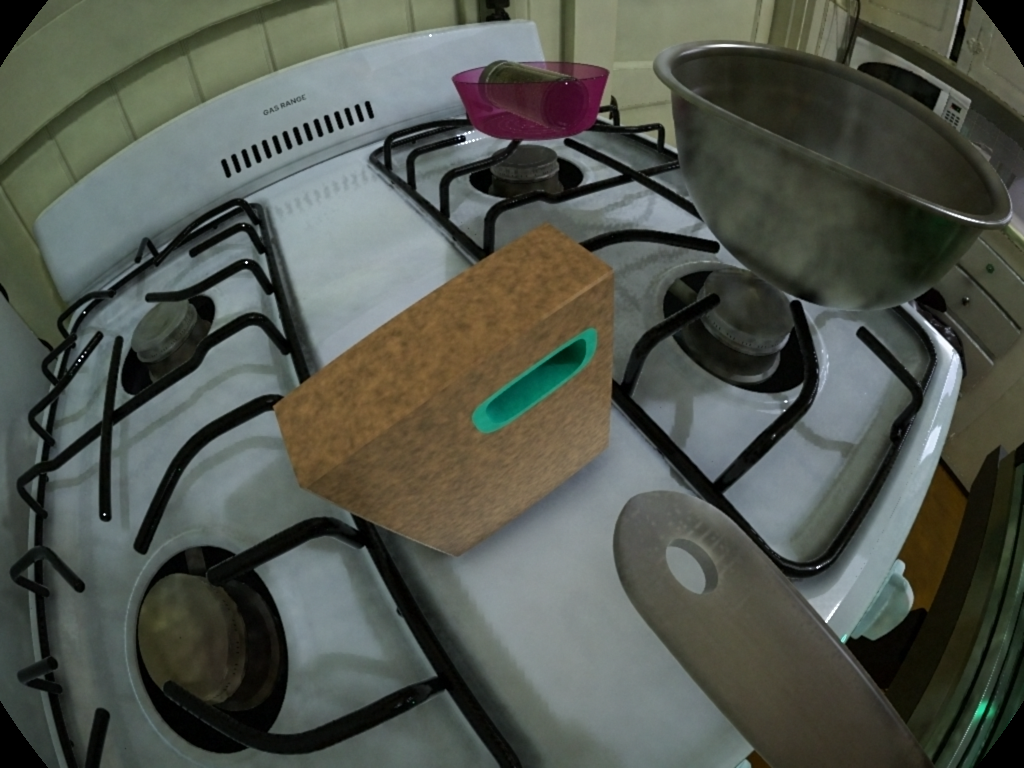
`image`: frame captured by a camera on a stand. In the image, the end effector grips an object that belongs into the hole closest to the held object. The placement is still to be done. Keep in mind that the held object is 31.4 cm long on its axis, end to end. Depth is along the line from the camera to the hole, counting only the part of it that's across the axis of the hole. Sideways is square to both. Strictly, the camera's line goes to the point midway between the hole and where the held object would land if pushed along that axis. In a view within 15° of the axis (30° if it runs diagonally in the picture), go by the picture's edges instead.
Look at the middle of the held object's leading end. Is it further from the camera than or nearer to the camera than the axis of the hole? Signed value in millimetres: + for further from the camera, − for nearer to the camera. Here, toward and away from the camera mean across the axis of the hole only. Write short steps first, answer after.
Leading end at (629, 503), hole at (539, 382)
Gap along the axis ≈ 28.7 mm
Pushed straight in, it lands at (536, 398)
Its miss has a component of 9.9 px further from the camera
Scale that way ≈ 2.27 px/mm
Offset = 9.9 / 2.27 = 4.4 mm
Answer: 4.4
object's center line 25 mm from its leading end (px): (718, 604)
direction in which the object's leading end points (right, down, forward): [-0.56, -0.64, 0.53]
